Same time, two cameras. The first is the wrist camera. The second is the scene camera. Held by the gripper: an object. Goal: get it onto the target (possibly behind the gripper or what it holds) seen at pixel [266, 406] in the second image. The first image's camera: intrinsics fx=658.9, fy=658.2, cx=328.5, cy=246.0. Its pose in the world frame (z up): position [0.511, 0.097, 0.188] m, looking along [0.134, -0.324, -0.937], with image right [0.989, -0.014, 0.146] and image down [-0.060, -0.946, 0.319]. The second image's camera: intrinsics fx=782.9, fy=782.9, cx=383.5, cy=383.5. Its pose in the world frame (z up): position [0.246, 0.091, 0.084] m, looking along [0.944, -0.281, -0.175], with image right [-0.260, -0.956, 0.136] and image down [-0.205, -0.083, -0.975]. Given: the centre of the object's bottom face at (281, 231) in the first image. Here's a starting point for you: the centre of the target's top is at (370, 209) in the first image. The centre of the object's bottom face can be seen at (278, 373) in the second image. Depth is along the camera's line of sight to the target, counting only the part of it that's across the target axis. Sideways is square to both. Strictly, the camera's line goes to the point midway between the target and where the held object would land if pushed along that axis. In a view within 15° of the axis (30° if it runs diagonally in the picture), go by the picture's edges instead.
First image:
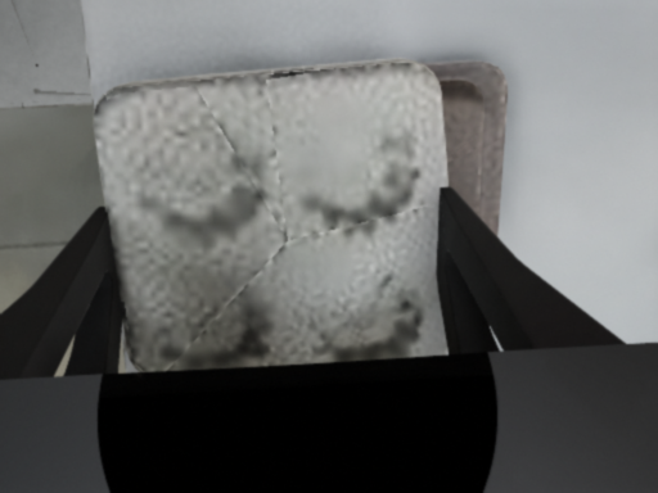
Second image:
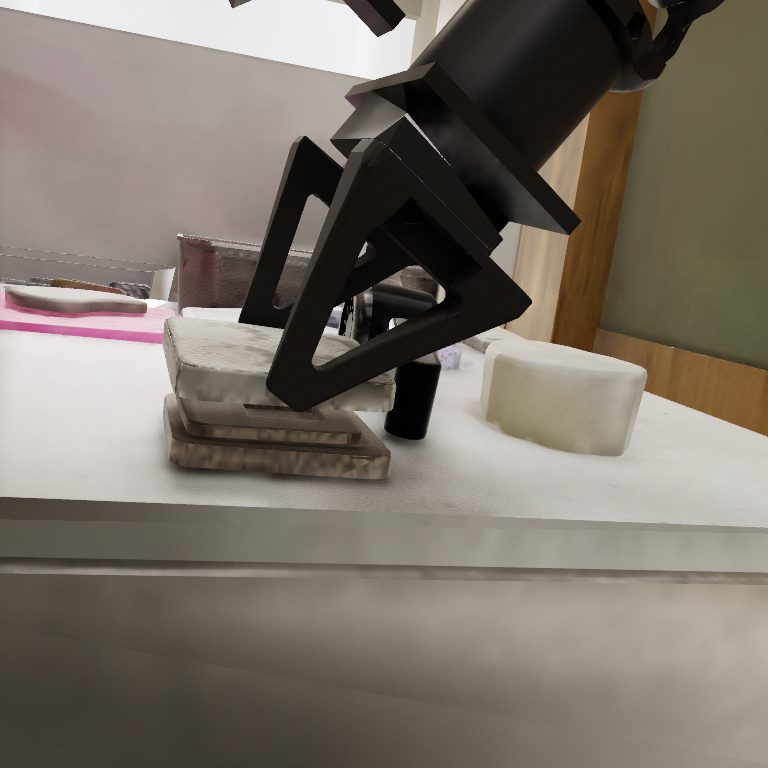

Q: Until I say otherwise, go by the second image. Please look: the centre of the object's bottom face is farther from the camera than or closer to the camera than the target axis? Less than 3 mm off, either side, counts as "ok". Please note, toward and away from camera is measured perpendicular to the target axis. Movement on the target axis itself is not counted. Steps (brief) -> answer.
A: The second image: leading end at (278, 373), target at (266, 406)
The first image: leading end at (281, 231), target at (370, 209)
Let g be the gap along the axis, d the offset away from the second image's camera, and s the offset to the right in the second image
s ≈ 3.0 mm
In the second image it looks 12.1 mm out along the axis: 0.98 g + 0.22 d = 12.1
In the first image it looks -20.5 mm across the axis (right is positive): 0.71 d - 0.7 s = -20.5
Solving: g = 18.2 mm, d = -25.9 mm
Answer: Closer

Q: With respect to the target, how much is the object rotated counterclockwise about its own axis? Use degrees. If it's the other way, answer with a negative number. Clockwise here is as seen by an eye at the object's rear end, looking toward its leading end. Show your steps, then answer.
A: Across its leading end, its midline runs from (167, 366) to (378, 380)
Matched to the target, that would run from (167, 364) to (380, 381)
So it's rolled about 4° counterclockwise
Answer: 4

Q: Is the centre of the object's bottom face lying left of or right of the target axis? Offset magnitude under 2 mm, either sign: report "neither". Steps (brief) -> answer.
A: Leading end at (278, 373), target at (266, 406)
Gap along the axis ≈ 18.3 mm
Pushed straight on, it lands at (272, 422)
Its miss has a component of 8.0 px right
Scale that way ≈ 2.66 px/mm
Offset = 8.0 / 2.66 = 3.0 mm
Answer: Right

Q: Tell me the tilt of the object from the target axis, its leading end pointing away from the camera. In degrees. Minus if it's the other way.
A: 4
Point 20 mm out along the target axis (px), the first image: (386, 230)
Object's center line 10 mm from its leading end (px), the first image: (281, 244)
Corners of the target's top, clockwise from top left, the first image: (246, 88), (490, 81), (475, 311), (258, 328)
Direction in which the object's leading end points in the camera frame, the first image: [-0.07, -0.32, 0.95]
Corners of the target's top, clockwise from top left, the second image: (177, 382), (332, 395), (367, 433), (180, 420)
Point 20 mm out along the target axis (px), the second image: (271, 356)
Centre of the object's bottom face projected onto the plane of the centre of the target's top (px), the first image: (276, 211)

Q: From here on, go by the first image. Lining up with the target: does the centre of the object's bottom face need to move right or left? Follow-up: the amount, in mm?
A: Right, 23.2 mm

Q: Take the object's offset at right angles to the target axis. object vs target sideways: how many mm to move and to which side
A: 23.2 mm, right
